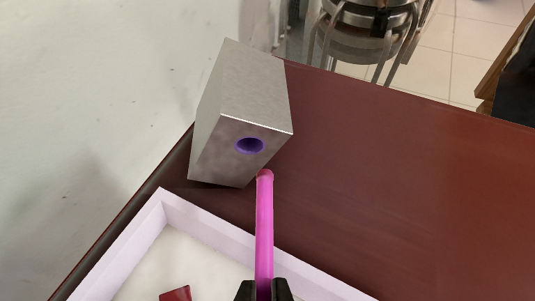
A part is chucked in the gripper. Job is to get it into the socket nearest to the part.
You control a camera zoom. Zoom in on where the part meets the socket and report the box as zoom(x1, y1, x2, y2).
zoom(170, 90, 310, 230)
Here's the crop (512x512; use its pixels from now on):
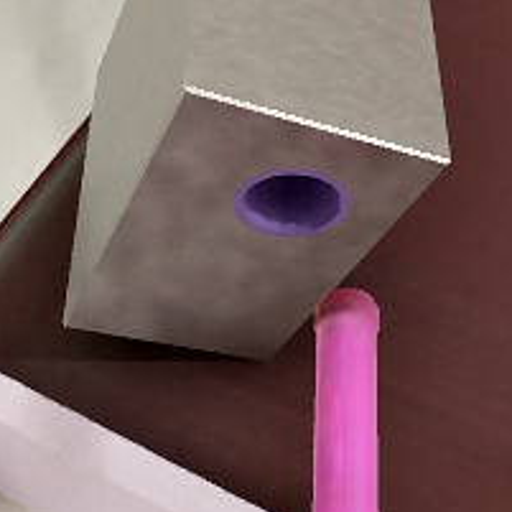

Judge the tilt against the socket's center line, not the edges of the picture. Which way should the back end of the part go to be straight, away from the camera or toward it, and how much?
Toward the camera, 5 degrees.

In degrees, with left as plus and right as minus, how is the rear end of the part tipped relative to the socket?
+3°

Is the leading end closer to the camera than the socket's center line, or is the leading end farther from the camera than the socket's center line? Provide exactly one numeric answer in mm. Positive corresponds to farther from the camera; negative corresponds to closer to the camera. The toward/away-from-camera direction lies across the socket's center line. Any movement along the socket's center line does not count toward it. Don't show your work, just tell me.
-2
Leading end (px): [347, 298]
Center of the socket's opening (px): [291, 204]
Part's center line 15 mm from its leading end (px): [346, 416]
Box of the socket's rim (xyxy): [241, 174, 341, 232]
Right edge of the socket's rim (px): [342, 203]
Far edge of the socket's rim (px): [293, 232]
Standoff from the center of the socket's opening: 16 mm
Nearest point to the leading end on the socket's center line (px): [293, 310]
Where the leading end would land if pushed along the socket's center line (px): [341, 192]
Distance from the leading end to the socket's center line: 7 mm
